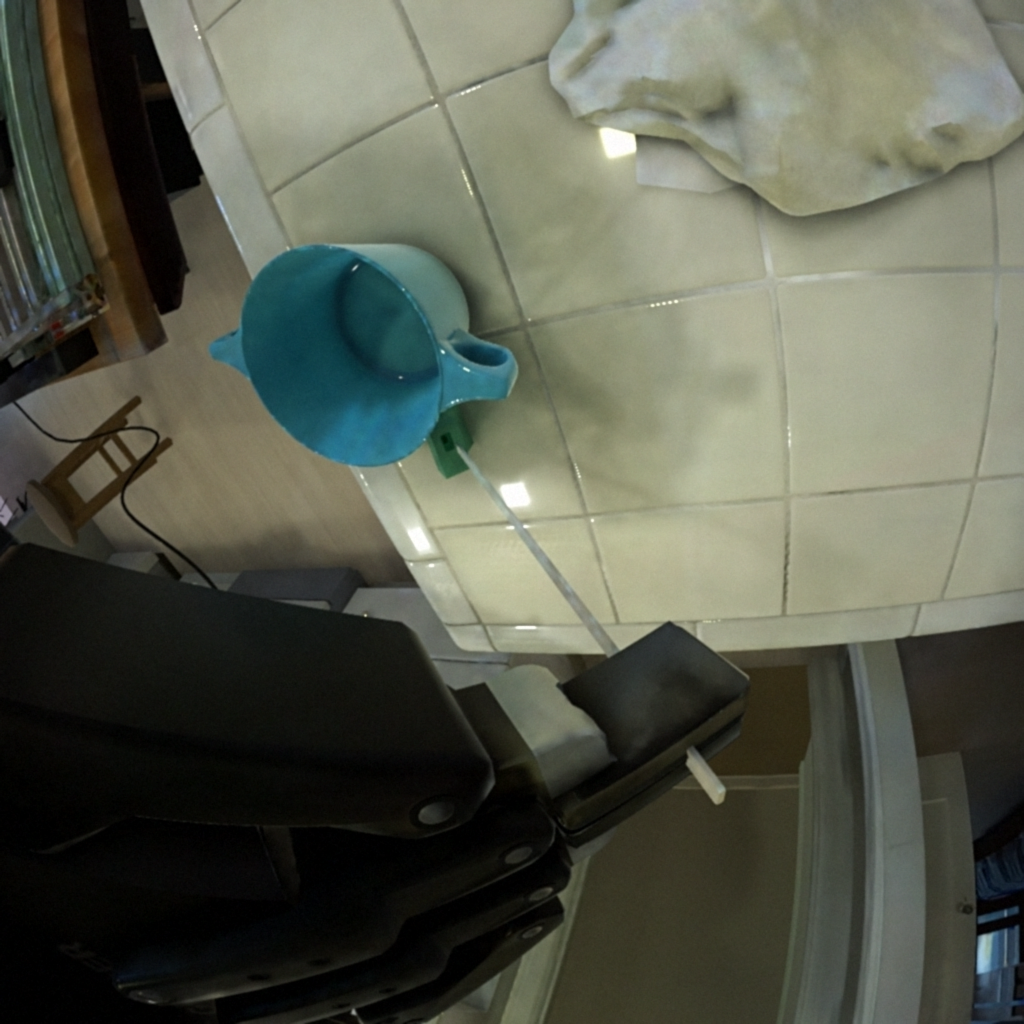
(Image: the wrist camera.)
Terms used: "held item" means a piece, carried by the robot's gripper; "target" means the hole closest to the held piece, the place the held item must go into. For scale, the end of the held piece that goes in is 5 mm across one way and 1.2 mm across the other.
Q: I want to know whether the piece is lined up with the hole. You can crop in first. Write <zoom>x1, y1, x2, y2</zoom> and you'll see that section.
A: <zoom>410, 360, 510, 460</zoom>
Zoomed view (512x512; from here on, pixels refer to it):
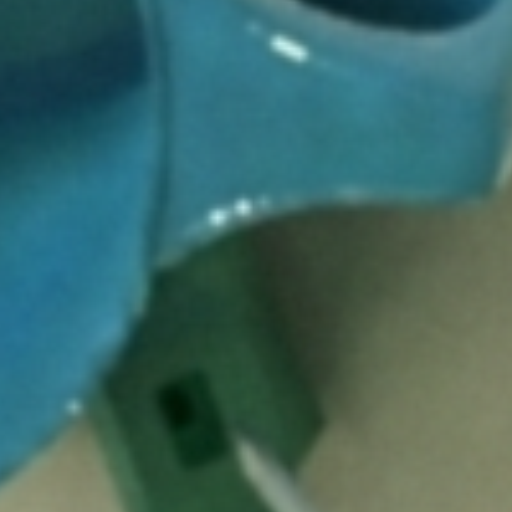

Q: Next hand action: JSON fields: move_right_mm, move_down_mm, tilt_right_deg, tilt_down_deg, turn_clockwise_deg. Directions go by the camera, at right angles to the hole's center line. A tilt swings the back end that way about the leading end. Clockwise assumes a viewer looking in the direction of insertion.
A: {"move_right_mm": 1.0, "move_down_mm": 2.6, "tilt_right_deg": 4, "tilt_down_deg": -2, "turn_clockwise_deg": -4}

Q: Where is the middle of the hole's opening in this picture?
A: [193, 419]

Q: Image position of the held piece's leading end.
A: [245, 446]

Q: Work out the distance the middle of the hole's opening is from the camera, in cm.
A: 24.1 cm

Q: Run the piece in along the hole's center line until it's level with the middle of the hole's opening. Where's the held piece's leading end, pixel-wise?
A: [181, 393]

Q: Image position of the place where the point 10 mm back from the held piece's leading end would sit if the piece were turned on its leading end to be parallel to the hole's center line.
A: [280, 475]

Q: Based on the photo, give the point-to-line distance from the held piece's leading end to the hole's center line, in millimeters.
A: 2.7 mm
